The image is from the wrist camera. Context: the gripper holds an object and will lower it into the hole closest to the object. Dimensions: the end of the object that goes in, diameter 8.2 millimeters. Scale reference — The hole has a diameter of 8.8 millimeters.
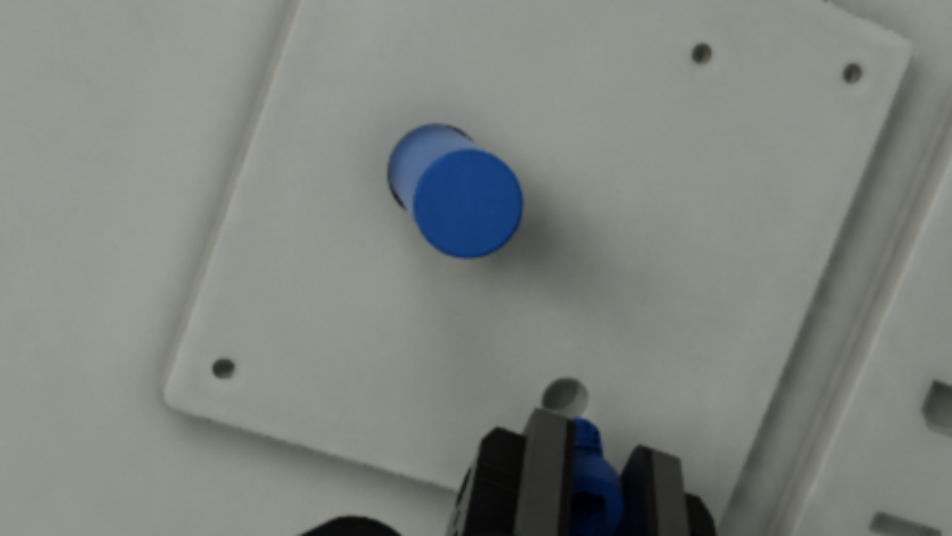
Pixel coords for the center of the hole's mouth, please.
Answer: (565, 401)

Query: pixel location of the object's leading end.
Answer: (577, 438)

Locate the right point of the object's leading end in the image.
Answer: (600, 438)

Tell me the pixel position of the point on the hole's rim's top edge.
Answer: (565, 378)

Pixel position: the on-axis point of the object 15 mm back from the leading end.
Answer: (580, 475)

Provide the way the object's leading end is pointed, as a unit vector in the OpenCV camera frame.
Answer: [-0.05, -0.32, 0.95]

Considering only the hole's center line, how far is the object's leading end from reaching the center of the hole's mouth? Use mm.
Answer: 16.7 mm

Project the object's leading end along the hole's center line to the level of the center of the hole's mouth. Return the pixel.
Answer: (558, 410)

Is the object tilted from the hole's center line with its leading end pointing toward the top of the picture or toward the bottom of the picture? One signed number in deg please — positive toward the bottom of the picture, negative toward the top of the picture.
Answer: -5

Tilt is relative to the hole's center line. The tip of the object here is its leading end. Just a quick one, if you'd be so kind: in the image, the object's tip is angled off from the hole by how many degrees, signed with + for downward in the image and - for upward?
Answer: -5°

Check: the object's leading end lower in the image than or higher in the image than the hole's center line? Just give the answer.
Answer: lower

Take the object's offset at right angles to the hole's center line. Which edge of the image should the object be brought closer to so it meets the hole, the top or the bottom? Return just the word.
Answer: top
